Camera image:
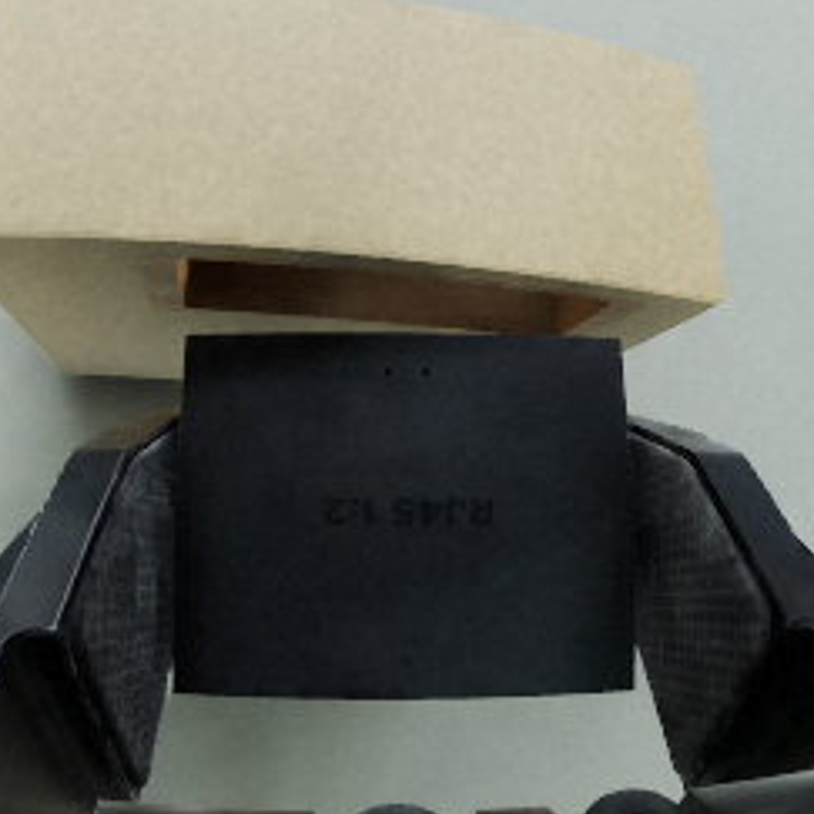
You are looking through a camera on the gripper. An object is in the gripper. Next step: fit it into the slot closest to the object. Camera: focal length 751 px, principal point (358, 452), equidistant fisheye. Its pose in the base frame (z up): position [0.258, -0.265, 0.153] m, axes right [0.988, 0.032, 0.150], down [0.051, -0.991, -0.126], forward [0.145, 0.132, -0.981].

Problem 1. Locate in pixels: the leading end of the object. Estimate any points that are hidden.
(403, 355)
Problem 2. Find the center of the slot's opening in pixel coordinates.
(392, 301)
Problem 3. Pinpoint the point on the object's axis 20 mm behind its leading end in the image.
(404, 502)
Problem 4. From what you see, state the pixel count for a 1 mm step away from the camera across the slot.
2.4
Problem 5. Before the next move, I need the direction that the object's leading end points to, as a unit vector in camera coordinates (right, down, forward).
[0.01, -0.98, 0.19]
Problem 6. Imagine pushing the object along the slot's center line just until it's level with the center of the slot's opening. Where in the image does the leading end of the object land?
(404, 307)
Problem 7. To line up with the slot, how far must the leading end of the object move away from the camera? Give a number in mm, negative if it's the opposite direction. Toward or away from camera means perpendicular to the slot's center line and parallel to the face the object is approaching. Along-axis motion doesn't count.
-2.6
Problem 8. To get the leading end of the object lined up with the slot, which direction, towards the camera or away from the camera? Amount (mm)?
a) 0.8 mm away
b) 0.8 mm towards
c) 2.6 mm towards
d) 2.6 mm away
c
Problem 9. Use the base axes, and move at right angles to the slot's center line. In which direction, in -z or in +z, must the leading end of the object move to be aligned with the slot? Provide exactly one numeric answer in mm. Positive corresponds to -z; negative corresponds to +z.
-2.3
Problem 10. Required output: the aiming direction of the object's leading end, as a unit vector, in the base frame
[-0.02, 1.00, -0.06]
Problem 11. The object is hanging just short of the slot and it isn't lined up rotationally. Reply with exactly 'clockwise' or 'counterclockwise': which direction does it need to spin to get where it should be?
clockwise
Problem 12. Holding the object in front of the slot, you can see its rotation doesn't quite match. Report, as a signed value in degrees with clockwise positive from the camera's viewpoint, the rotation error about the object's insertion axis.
-10 degrees
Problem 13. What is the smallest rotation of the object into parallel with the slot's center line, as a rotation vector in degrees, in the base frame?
[3, 0, -1]
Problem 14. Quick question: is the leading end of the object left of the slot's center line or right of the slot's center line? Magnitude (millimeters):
1.7 mm right
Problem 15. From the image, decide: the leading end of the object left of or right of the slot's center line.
right
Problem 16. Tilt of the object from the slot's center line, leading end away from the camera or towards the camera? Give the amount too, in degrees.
3° away
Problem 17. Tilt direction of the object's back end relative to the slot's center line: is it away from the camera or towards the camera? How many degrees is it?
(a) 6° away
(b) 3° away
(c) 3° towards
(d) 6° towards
c
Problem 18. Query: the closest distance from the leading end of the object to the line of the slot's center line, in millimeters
3.1
